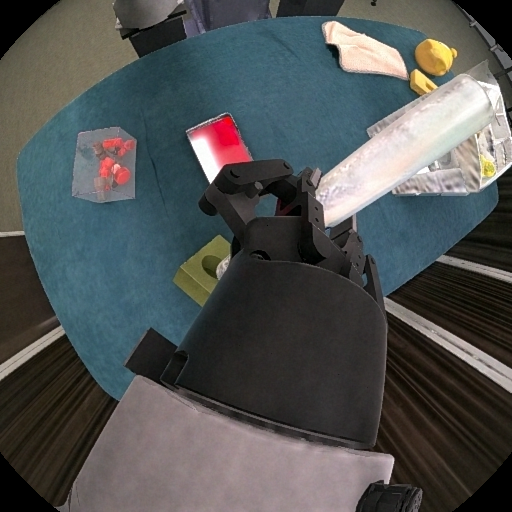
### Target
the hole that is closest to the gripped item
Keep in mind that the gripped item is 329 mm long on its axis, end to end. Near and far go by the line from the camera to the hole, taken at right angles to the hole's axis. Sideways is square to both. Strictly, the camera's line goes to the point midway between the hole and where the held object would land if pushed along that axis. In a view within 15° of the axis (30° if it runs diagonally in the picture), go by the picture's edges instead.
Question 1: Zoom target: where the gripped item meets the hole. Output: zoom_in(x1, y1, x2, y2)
zoom_in(160, 250, 260, 350)
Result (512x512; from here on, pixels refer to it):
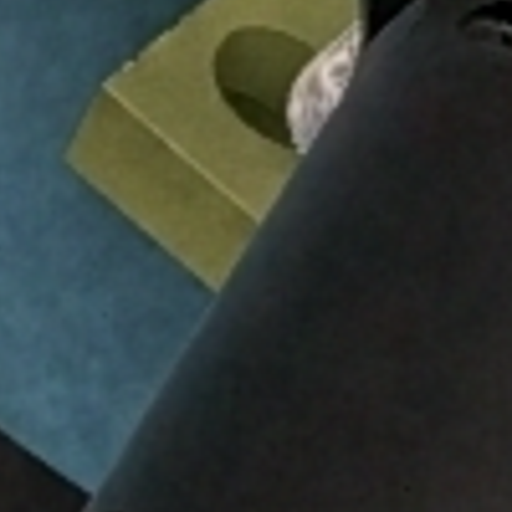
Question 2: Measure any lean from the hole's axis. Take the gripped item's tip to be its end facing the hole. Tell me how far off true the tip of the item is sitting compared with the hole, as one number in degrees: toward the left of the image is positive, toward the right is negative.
8°
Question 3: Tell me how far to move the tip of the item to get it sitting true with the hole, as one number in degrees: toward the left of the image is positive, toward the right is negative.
-8°
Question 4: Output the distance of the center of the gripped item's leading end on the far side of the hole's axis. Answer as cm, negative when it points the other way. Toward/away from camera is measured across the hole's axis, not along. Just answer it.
-0.27
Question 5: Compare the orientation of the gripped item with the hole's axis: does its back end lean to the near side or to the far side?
Near side
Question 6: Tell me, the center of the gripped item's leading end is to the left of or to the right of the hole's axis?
Right
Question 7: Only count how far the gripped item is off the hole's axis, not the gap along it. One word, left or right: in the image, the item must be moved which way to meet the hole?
left
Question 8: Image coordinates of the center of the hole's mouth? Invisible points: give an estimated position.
[281, 85]
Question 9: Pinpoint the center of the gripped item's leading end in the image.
[350, 125]
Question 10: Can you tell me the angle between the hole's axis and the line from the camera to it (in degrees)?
46 degrees
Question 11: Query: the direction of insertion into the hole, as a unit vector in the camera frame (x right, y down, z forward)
[-0.55, 0.61, 0.57]
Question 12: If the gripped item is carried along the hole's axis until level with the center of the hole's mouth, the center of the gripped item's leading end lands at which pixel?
[337, 140]
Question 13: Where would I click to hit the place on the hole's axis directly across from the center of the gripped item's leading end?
[293, 70]
